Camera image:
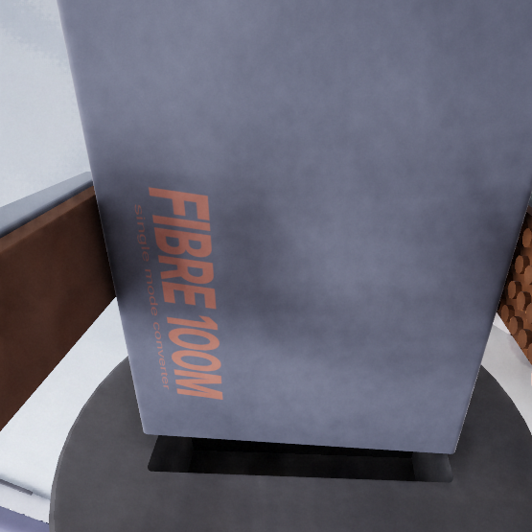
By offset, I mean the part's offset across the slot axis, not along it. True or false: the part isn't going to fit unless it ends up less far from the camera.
False
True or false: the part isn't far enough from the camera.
True
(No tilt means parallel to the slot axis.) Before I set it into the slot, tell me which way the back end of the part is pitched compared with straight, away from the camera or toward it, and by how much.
Away from the camera by 5°
